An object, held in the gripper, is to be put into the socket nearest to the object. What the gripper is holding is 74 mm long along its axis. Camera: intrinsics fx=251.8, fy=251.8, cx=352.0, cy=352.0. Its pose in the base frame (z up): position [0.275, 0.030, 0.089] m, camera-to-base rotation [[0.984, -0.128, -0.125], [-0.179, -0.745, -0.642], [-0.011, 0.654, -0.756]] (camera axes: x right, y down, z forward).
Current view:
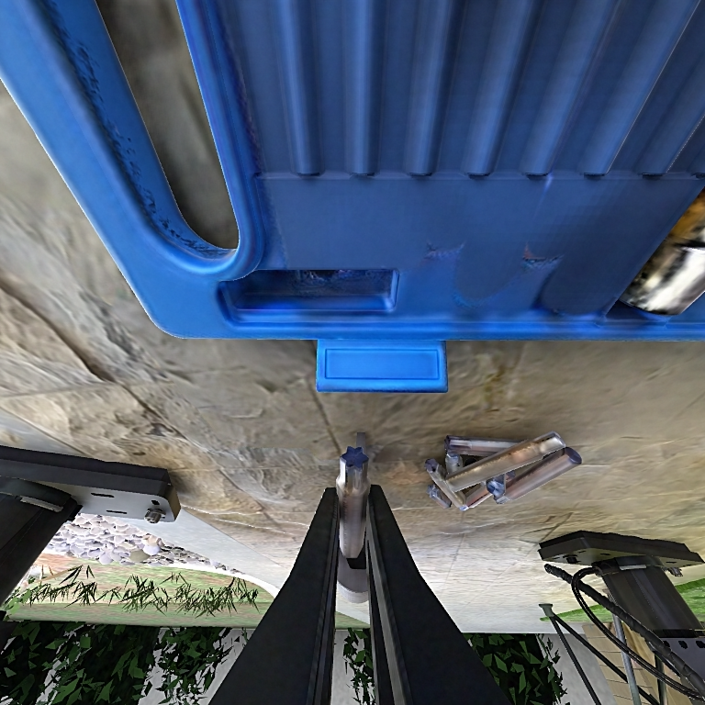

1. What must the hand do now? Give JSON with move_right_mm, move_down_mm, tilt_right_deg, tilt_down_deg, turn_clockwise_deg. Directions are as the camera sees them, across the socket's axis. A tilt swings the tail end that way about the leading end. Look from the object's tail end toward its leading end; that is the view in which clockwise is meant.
{"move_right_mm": 3.4, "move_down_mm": 2.1, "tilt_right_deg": -1, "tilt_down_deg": 4, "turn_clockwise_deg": 0}

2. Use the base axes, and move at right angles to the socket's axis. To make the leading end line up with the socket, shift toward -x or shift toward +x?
+x

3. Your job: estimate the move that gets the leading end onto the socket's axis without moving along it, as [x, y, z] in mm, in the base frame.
[3.4, -0.6, 2.0]

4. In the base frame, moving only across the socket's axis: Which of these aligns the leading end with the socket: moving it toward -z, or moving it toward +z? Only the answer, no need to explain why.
+z

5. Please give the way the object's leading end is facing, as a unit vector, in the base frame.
[-0.19, -0.98, 0.07]

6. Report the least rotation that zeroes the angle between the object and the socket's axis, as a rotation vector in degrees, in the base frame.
[4, -1, 1]
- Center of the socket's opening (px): (358, 551)
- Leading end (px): (351, 545)
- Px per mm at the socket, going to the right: 2.2
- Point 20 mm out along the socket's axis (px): (359, 539)
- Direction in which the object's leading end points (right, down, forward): [-0.02, 0.80, 0.60]

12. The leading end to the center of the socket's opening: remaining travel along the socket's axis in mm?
Can't tell exactly when looking along the axis: roughly 0 to 14 mm. A look from the side would help.
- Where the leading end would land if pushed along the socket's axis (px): (351, 546)
